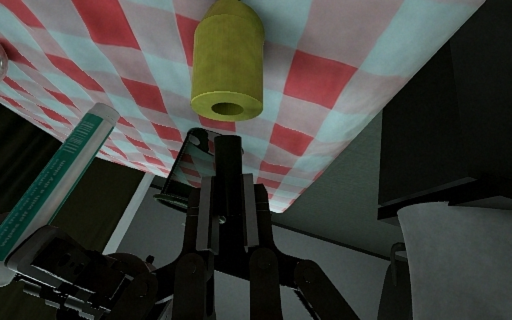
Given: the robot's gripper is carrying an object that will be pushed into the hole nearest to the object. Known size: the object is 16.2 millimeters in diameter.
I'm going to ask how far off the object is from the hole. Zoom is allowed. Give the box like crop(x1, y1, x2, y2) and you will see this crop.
crop(140, 60, 310, 230)
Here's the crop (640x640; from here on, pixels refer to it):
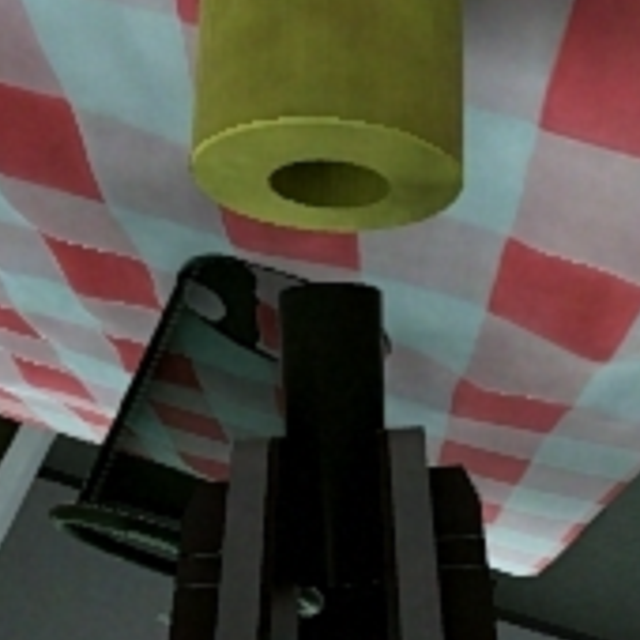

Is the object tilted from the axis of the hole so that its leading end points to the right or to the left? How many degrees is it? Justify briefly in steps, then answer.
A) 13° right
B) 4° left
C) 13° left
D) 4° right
Leading end at (329,292)
30 mm back along its center line: (338,489)
If it were straight, that would be at (324,489)
The difference has a component of 14.0 px to the right
At about 6.77 px/mm, that's 14.0 / 6.77 = 2.1 mm
Its rear end leans asin(2.1 / 30) = 4° that way, so its leading end points to the left
Answer: B

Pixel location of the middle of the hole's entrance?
(329,186)

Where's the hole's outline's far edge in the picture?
(329,208)

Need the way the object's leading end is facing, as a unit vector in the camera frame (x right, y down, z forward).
[-0.05, -0.99, 0.09]

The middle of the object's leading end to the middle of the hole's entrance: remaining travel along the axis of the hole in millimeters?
17.2 mm

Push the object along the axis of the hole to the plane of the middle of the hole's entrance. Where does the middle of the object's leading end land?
(332,186)
